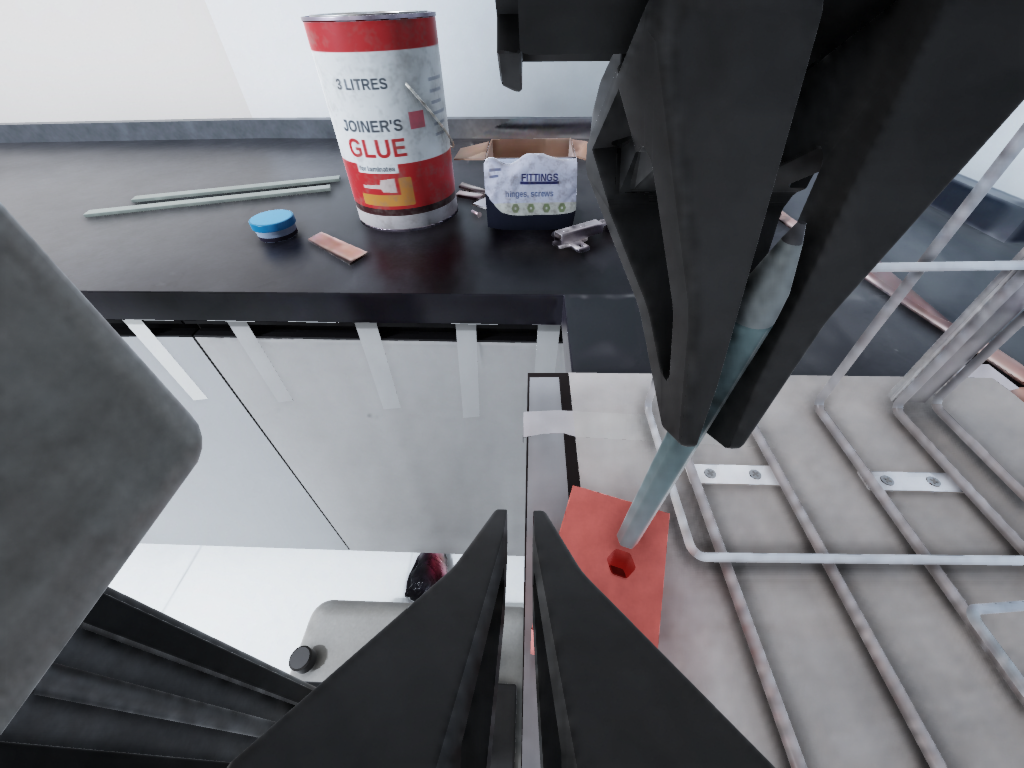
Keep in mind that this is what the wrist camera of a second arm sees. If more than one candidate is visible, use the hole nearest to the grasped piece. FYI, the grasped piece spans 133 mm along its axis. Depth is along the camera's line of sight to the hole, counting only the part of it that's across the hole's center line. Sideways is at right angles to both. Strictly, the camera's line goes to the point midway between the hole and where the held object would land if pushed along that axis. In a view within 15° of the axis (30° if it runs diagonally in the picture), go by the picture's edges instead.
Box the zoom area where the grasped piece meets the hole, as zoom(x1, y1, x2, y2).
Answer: zoom(570, 510, 680, 620)
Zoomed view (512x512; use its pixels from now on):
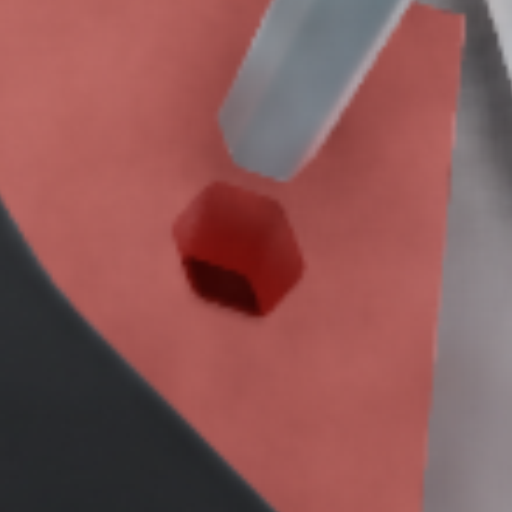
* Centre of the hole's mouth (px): (238, 247)
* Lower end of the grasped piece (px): (266, 132)
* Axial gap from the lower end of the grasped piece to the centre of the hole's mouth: 9 mm
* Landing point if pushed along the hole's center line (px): (248, 178)
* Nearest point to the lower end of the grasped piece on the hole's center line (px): (256, 204)
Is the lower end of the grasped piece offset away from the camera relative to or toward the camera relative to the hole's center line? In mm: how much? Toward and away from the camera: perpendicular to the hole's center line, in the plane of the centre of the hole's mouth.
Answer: Away, 6 mm
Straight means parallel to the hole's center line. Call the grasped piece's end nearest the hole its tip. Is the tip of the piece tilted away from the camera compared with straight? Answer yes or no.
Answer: yes
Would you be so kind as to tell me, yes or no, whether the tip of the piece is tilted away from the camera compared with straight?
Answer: Yes
